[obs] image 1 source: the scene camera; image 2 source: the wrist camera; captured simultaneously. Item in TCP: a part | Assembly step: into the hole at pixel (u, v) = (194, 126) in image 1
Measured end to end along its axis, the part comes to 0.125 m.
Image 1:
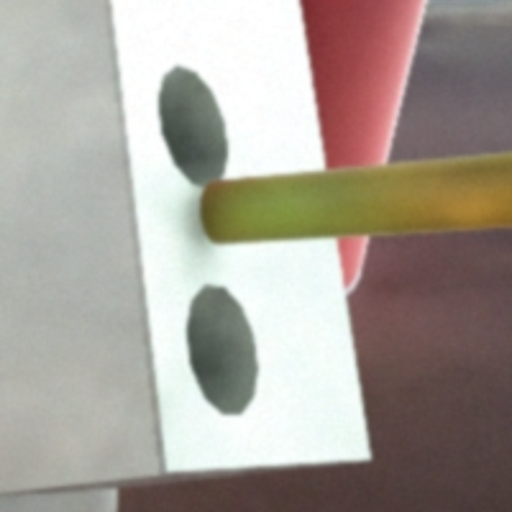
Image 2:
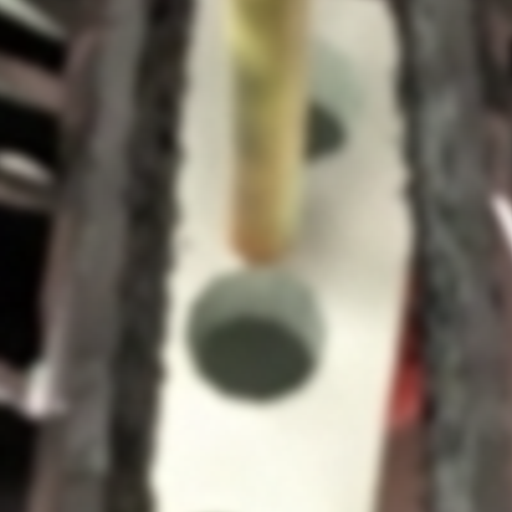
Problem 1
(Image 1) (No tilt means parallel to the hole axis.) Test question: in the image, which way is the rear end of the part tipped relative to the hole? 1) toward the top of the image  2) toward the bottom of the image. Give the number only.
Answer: 2
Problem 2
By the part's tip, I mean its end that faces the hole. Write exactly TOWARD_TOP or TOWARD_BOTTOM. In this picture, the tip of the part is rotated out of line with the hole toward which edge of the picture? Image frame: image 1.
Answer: TOWARD_TOP
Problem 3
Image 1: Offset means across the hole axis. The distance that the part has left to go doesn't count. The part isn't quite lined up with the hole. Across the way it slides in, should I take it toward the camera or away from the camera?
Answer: away
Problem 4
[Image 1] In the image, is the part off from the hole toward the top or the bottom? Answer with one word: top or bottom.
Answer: bottom
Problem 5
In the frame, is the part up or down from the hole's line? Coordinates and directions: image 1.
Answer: It's down from the line in the frame.
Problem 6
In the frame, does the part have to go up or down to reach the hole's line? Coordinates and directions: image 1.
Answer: It has to go up in the frame.
